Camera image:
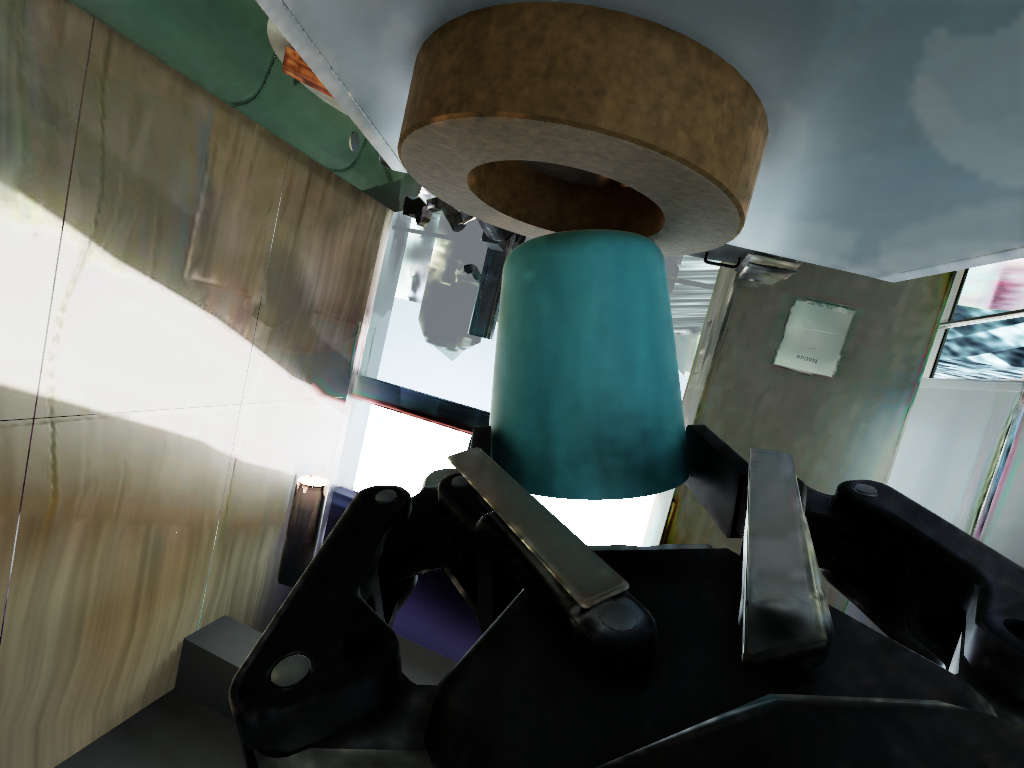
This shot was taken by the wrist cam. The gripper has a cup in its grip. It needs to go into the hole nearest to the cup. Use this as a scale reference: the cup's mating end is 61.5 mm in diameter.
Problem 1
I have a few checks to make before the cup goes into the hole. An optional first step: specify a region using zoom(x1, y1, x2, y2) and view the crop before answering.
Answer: zoom(350, 100, 810, 560)
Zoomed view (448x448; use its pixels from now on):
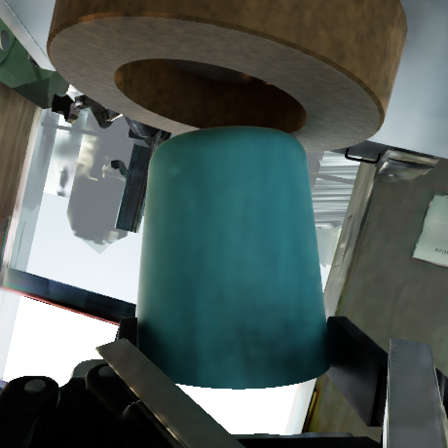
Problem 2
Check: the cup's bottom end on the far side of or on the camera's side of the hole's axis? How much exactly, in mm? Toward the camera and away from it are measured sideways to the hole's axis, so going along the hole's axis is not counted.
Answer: far side, 14.5 mm
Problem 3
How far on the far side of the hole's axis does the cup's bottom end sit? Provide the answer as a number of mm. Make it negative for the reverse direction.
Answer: 14.5
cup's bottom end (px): (225,139)
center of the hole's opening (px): (208,104)
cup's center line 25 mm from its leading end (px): (226,205)
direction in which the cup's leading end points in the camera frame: [-0.03, -1.00, -0.09]
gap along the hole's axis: 6.6 mm
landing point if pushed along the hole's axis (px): (229,121)
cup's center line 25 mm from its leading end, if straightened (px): (209,203)
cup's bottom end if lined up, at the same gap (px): (203,123)
